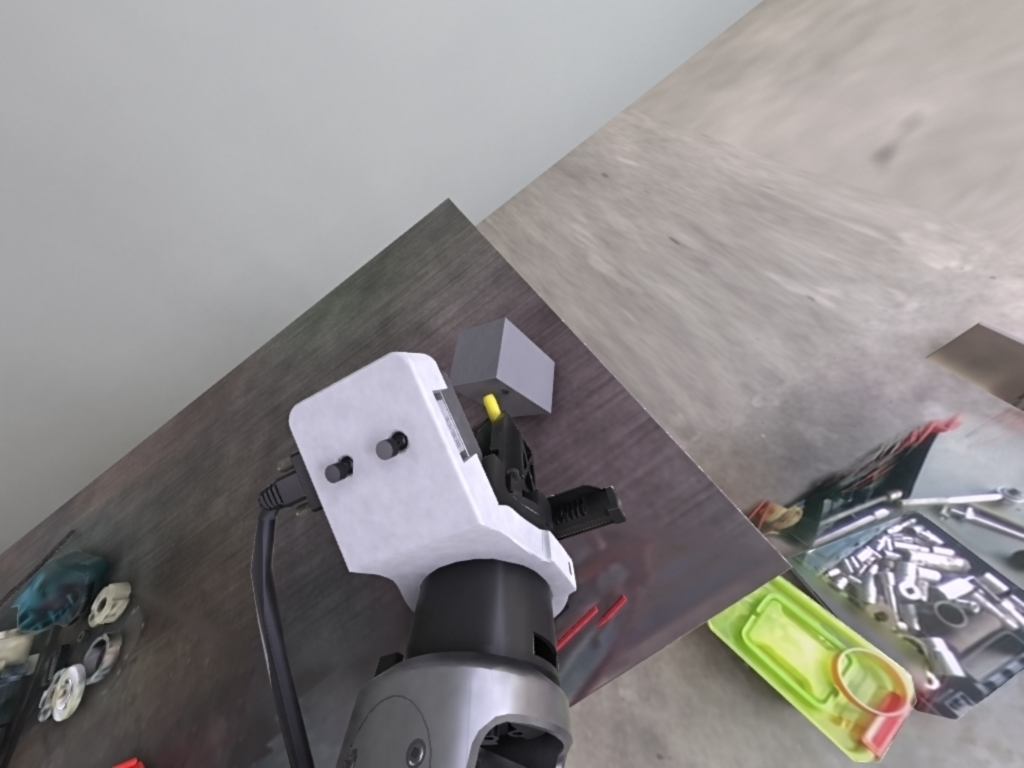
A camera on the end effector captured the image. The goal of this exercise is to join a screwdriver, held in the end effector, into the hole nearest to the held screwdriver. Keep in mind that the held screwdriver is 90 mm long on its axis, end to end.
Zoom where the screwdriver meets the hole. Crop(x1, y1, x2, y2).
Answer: crop(440, 360, 540, 460)
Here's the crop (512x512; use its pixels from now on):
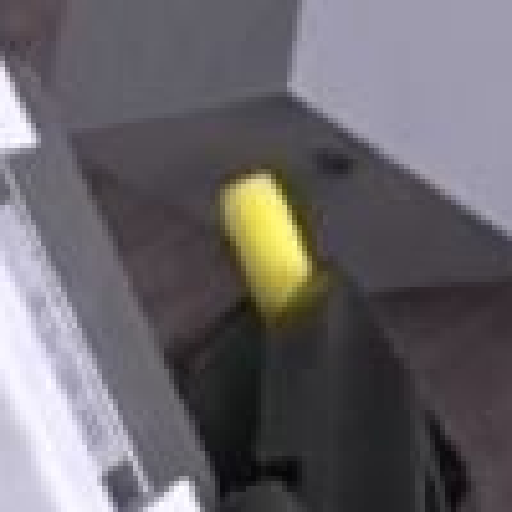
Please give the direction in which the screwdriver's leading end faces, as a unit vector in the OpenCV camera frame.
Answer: [-0.37, -0.91, 0.18]
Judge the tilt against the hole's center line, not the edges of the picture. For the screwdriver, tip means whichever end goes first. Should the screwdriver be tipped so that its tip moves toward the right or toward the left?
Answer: Its tip should move toward the right.
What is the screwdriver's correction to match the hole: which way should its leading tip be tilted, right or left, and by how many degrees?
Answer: Right, 29.5 degrees
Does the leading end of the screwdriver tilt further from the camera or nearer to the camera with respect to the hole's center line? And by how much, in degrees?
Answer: Nearer, 9.2°
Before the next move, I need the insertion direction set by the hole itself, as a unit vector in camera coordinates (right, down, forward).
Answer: [0.12, -0.91, 0.39]
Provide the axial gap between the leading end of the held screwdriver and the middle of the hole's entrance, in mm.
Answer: 3.6 mm
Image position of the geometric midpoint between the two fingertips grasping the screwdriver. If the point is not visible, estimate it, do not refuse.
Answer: (296, 289)
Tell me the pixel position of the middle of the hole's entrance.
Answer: (321, 162)
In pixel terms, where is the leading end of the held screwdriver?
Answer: (245, 185)
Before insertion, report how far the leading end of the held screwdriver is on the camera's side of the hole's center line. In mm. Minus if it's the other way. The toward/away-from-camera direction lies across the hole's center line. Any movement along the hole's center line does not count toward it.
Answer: -3.0
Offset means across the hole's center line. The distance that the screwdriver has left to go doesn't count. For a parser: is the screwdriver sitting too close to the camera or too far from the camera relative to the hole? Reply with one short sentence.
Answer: It is too far from the camera.
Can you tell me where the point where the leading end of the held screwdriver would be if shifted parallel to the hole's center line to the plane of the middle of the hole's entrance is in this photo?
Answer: (249, 160)
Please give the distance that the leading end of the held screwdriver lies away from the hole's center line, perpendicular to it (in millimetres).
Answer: 10.1 mm
